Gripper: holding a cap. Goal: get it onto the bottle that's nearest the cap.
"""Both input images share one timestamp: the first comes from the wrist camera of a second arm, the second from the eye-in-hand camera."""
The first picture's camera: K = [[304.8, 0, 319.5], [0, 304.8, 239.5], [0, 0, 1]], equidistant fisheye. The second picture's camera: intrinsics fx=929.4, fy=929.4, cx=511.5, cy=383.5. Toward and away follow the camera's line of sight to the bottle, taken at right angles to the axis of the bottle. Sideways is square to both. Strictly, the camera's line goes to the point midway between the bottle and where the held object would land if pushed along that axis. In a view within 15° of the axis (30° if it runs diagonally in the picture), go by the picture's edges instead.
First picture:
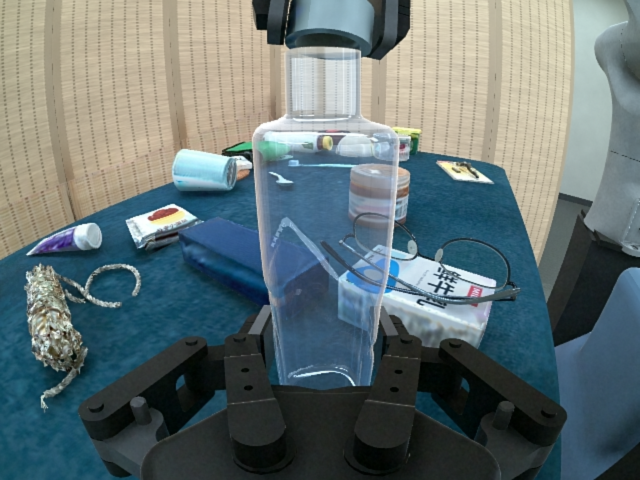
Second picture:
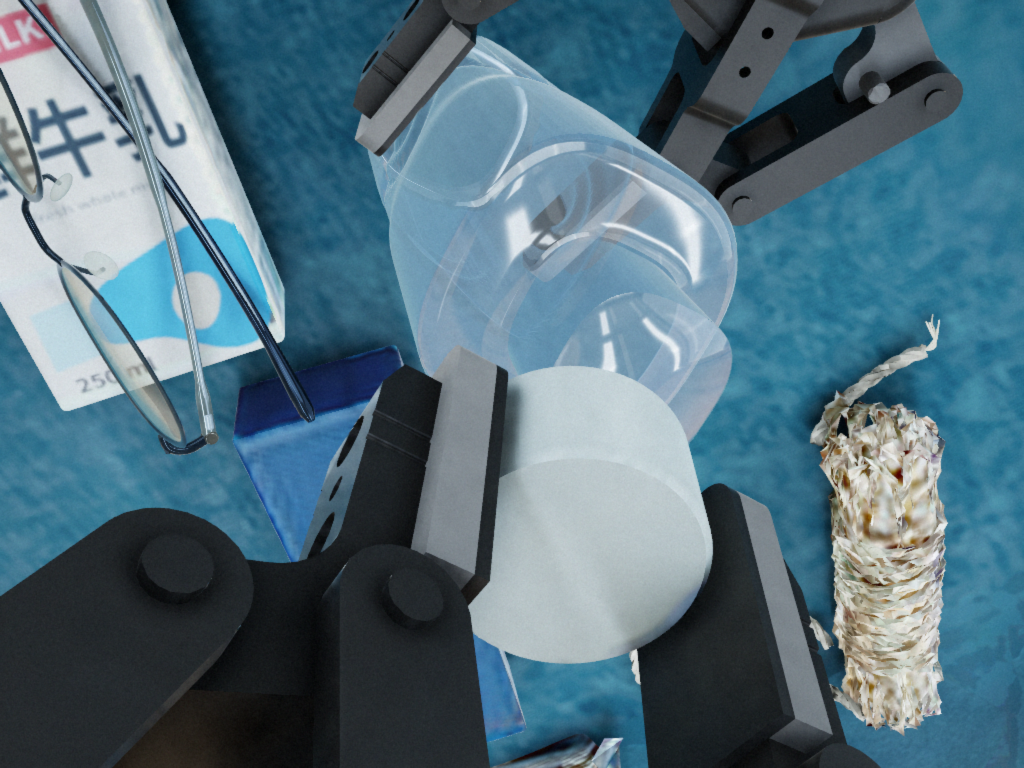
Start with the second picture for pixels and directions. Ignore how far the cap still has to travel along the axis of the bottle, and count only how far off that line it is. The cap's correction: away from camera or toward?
Toward the camera.
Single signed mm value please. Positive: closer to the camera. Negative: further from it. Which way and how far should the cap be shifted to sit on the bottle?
3.2
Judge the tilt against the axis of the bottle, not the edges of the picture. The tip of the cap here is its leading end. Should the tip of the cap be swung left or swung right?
It should be swung left.
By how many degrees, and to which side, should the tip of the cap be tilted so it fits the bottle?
13° to the left
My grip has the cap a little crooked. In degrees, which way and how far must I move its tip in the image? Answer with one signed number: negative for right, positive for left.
13°
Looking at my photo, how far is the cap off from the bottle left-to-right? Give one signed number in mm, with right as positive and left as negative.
-14.4 mm
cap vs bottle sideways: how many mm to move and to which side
14.4 mm, right
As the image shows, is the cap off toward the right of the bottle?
No
